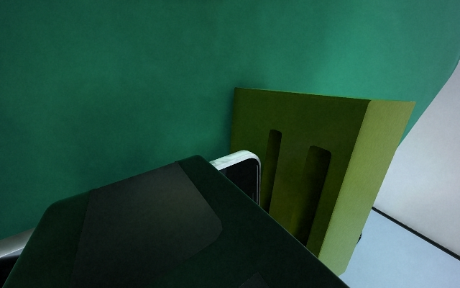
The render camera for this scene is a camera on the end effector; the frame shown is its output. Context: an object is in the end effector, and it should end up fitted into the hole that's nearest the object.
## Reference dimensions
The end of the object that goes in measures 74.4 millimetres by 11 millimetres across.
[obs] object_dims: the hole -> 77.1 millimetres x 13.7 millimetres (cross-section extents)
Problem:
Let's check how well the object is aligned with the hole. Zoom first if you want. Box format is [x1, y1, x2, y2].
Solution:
[120, 88, 320, 288]
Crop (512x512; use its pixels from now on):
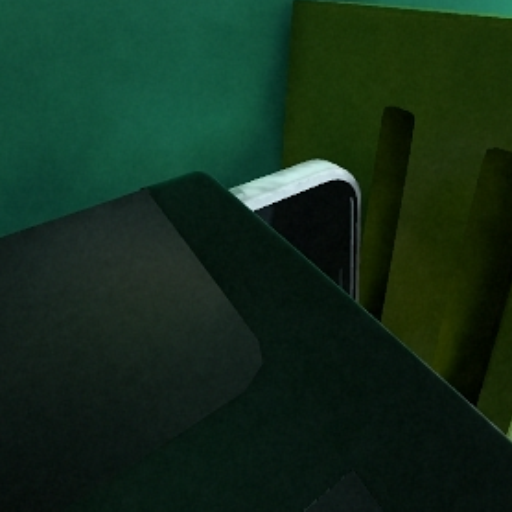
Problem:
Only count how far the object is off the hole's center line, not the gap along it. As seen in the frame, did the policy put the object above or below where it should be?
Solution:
Below
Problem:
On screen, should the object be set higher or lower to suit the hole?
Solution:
higher
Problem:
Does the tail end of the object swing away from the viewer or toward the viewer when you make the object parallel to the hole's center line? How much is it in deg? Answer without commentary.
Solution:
1 degree away
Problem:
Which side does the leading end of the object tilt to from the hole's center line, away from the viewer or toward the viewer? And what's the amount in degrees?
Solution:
1 degree away
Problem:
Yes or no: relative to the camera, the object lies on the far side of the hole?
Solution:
Yes
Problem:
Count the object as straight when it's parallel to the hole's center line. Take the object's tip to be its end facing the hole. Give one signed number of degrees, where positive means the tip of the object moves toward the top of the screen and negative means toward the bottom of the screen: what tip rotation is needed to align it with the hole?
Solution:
-12
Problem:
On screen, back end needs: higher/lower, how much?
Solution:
Higher, 12°
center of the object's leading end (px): (350, 262)
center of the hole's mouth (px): (378, 236)
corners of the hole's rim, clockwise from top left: (382, 101), (416, 114), (374, 356), (350, 326)
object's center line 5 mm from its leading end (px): (337, 269)
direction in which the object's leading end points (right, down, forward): [0.83, -0.27, 0.48]
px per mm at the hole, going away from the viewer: 2.0
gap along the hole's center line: 5.7 mm
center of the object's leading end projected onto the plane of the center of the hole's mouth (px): (365, 258)
